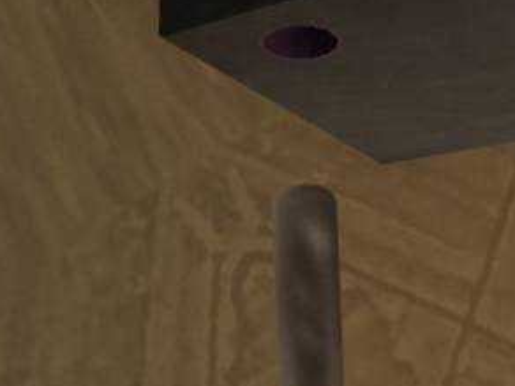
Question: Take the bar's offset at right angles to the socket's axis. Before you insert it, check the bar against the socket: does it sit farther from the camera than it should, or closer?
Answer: Farther
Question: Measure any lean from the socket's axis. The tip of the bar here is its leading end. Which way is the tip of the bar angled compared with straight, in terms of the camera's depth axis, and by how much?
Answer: Toward the camera, 12°
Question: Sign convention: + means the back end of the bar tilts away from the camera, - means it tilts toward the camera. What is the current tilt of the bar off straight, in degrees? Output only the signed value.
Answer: +12
